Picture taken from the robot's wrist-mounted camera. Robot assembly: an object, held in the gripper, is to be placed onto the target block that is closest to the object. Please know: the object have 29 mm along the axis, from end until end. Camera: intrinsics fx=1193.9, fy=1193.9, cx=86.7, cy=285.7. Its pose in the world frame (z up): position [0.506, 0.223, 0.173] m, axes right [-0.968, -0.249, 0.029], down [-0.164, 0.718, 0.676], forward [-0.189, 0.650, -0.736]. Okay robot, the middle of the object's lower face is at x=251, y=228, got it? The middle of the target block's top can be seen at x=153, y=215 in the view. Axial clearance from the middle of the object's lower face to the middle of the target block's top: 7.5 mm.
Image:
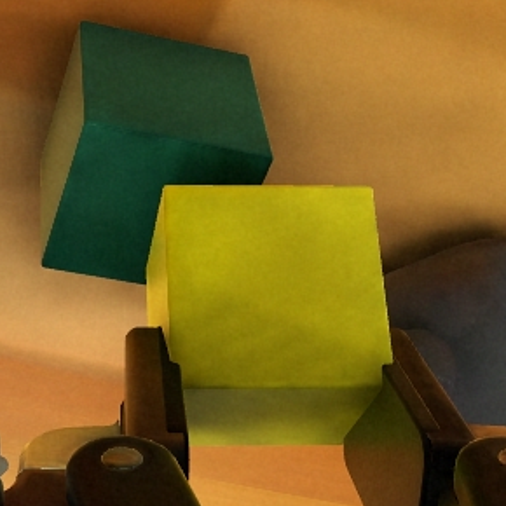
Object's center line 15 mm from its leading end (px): x=258, y=323
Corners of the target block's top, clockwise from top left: x=84, y=120, x=276, y=157, x=213, y=299, x=38, y=269
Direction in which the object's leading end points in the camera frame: [-0.01, -0.92, 0.39]
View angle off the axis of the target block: 39°
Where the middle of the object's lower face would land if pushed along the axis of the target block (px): x=244, y=197
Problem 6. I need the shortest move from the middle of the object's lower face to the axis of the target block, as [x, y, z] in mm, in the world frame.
[12.6, 6.7, 0.0]
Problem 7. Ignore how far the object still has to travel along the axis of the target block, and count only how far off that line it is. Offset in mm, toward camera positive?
1 mm
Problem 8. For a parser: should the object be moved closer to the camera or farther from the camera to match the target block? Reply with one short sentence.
It should be moved farther from the camera.
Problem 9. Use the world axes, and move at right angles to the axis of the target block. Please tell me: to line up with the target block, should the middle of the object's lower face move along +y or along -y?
+y
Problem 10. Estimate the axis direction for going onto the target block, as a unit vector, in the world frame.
[0.00, 0.00, -1.00]
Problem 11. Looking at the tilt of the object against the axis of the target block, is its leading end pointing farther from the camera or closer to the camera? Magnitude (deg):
24° closer
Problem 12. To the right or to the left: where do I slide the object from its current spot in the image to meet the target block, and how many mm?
To the left, 14 mm
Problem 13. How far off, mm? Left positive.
-14 mm
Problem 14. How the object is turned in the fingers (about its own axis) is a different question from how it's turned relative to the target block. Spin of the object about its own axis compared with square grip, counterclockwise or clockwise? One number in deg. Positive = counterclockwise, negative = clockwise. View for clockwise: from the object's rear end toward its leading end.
-1
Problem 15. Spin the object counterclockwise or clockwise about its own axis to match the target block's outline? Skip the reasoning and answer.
Clockwise
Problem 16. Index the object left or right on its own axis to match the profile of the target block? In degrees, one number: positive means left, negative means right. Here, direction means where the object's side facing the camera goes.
-13
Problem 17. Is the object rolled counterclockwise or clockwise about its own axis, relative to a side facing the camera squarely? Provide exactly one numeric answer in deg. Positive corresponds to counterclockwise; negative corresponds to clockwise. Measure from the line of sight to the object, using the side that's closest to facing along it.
-11
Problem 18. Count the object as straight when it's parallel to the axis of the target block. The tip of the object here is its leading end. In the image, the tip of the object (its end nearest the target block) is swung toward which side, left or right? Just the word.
right
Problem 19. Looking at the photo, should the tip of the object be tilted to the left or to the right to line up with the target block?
To the left.
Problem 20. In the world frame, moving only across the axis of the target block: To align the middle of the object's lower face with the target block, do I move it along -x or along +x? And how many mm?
13 mm +x
